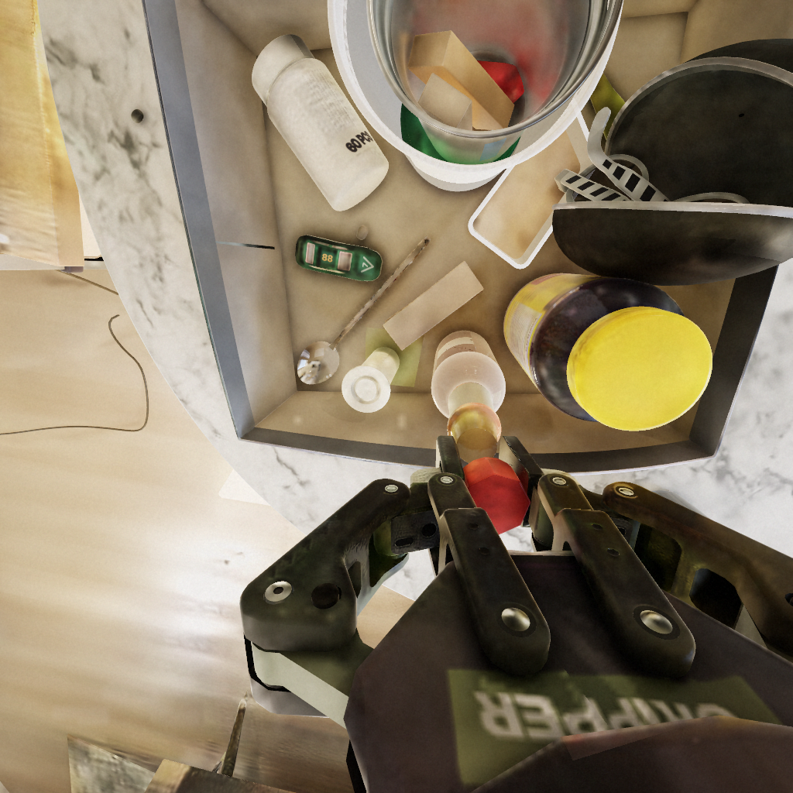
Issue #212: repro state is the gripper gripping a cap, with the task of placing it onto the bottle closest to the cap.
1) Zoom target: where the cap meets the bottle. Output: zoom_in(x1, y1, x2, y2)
zoom_in(410, 380, 540, 510)
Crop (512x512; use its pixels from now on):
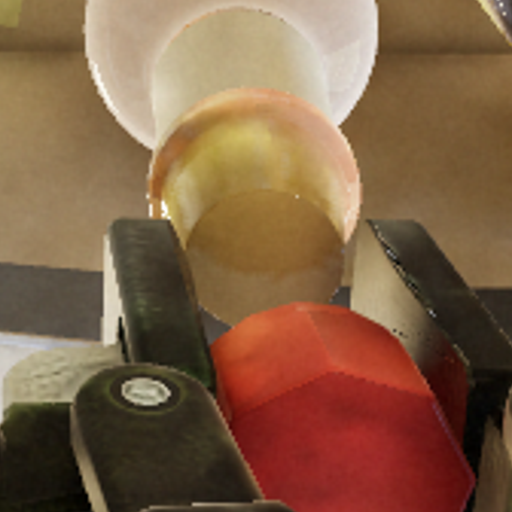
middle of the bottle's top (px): (264, 262)
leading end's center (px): (303, 413)
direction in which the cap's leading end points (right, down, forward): [0.01, -0.26, 0.97]
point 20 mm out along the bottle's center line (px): (277, 352)
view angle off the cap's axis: 31°
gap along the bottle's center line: 25.5 mm
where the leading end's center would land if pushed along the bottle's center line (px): (282, 291)
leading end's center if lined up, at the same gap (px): (282, 381)

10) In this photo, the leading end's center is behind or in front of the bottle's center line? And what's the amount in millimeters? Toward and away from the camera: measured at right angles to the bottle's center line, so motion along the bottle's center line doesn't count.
3.9 mm behind

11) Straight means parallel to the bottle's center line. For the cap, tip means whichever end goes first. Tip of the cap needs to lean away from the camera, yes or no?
No

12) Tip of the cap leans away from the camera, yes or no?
Yes

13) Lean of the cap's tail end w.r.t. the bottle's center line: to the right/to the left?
right

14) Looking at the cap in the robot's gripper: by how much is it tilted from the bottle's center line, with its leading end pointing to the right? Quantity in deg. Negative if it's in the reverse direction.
-8

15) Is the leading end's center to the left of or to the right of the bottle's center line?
right

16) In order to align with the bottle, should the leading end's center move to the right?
no
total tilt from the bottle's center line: 8°
